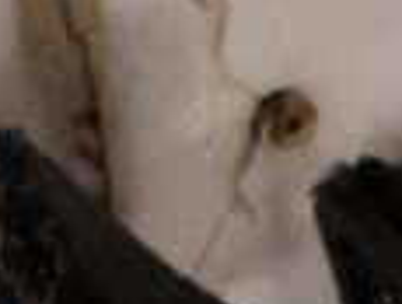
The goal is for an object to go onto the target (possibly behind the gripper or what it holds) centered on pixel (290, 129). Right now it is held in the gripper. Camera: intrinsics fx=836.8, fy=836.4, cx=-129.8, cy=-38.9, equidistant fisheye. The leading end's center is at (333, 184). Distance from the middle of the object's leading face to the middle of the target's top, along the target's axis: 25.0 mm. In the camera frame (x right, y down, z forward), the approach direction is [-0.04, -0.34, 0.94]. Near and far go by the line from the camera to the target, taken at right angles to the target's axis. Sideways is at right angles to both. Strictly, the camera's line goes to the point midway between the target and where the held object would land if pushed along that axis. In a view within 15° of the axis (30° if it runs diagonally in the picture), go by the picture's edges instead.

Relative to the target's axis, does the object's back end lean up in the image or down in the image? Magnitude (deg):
up, 15 deg

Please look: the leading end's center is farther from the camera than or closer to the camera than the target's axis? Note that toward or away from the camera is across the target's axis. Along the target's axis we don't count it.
farther

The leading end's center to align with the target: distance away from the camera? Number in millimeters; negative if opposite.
-9.0

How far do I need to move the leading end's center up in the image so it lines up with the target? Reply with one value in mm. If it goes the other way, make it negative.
1.1
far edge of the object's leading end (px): (342, 196)
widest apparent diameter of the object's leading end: 52 px
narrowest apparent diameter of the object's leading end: 29 px
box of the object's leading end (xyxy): [314, 160, 350, 208]
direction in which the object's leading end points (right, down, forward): [-0.25, -0.18, 0.95]
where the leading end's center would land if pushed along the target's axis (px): (299, 145)
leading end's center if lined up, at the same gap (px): (323, 168)
